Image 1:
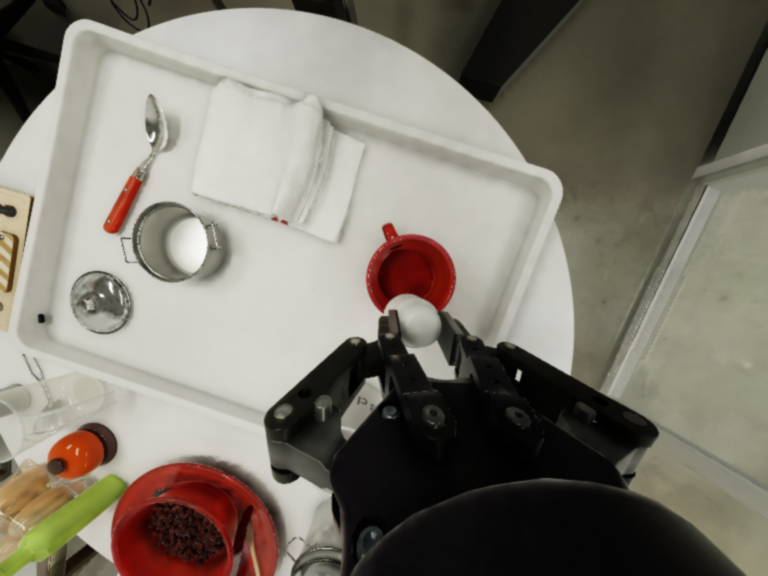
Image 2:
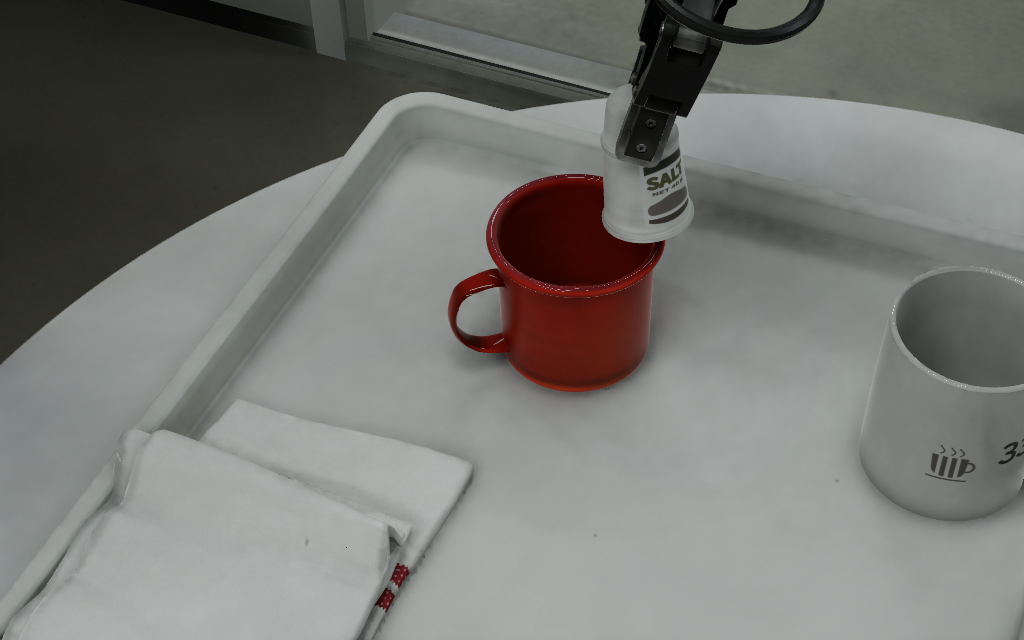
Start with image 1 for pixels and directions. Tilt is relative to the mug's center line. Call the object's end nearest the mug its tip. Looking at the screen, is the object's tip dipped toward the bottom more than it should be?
Yes
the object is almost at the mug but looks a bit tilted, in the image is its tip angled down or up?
its tip is angled down.
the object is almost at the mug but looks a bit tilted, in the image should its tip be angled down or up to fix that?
its tip should be angled up.
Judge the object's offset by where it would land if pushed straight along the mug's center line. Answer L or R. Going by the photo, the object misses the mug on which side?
L
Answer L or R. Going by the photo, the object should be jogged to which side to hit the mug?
R
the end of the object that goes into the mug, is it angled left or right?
left
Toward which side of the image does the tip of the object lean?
Left
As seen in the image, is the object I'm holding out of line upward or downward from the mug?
downward
